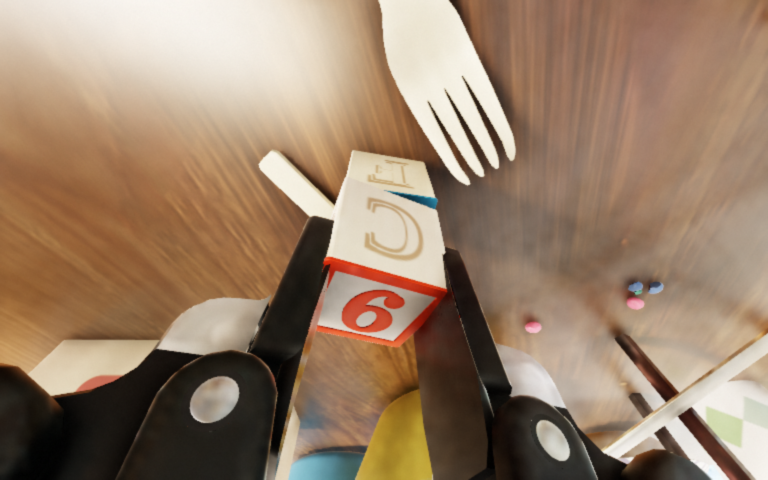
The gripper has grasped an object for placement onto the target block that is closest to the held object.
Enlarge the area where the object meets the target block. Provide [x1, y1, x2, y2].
[220, 170, 480, 430]
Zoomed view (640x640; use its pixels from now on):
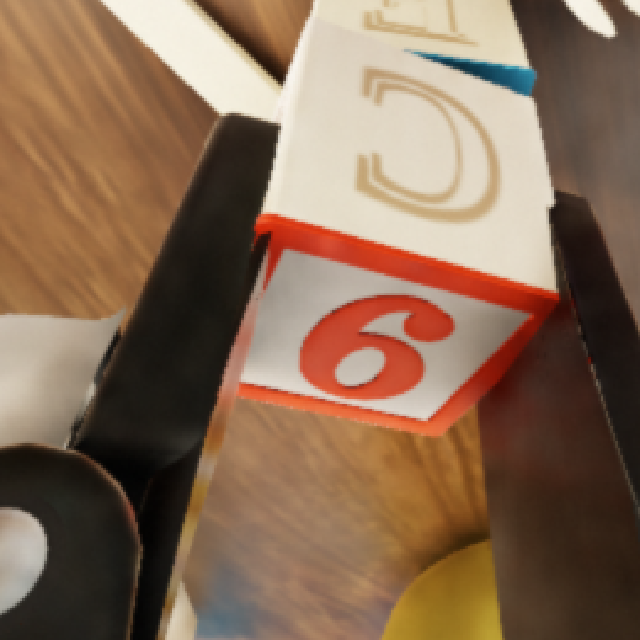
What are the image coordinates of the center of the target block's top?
(402, 148)
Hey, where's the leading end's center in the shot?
(381, 144)
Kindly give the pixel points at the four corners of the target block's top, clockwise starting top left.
(302, 35), (538, 72), (484, 239), (286, 214)
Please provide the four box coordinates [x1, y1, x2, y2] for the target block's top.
[286, 35, 538, 239]
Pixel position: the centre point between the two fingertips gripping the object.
(389, 219)
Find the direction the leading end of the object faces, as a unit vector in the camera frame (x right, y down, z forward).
[0.04, -0.69, 0.73]
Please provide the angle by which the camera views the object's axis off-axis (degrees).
41°
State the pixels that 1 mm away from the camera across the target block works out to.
6.1
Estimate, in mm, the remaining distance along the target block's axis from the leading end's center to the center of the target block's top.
2 mm
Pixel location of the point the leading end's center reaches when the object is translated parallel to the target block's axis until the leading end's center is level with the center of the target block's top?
(382, 134)
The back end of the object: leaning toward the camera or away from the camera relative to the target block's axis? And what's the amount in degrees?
Away, 7°
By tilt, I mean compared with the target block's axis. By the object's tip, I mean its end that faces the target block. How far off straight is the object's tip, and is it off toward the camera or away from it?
7°, toward the camera
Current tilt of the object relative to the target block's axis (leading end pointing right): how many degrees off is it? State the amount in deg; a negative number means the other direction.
+2
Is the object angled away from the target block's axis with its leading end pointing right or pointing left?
Right
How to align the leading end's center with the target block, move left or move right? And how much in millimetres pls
Right, 3 mm
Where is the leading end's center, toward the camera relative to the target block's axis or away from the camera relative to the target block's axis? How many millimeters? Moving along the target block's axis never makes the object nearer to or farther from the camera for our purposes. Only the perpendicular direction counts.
Toward, 2 mm
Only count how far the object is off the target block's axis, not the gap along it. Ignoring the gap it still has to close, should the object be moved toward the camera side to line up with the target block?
No
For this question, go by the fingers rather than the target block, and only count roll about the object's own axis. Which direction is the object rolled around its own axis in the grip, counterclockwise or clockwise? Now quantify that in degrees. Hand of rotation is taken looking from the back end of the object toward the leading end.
Clockwise, 6°
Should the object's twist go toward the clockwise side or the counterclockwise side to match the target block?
counterclockwise
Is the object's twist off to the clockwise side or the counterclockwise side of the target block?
clockwise
